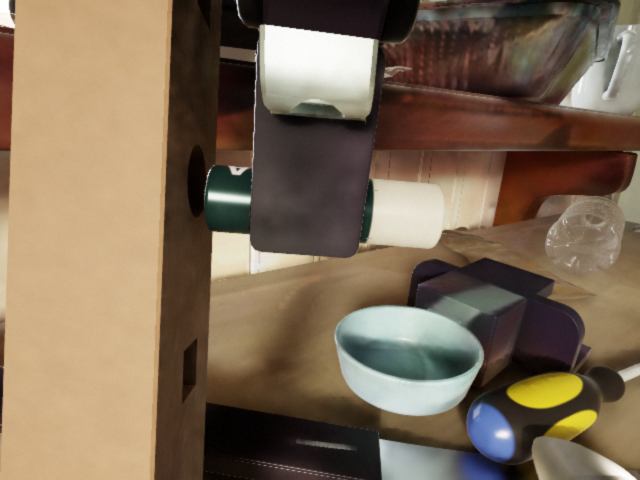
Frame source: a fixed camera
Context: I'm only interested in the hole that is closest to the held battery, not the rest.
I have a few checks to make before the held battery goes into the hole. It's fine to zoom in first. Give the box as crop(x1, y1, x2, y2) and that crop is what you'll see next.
crop(120, 60, 430, 370)
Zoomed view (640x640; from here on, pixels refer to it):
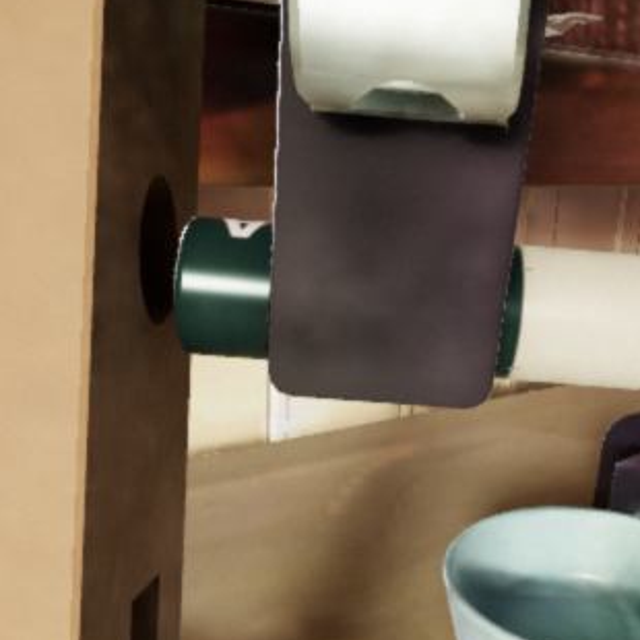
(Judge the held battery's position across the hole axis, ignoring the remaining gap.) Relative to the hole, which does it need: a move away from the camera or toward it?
away
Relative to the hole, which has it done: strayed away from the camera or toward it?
toward
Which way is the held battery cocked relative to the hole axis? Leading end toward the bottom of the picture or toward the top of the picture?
Up
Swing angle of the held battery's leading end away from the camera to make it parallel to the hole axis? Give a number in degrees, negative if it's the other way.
0
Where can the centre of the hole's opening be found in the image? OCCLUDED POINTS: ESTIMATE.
[160, 251]
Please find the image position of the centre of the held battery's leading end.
[183, 284]
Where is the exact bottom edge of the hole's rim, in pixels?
[158, 326]
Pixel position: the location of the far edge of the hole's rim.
[177, 253]
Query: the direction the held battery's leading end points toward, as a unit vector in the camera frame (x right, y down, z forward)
[-0.99, -0.08, -0.06]
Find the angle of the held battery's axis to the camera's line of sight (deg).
78
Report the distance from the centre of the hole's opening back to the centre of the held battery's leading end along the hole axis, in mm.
2.8
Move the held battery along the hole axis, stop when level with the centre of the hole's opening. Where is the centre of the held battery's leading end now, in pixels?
[155, 283]
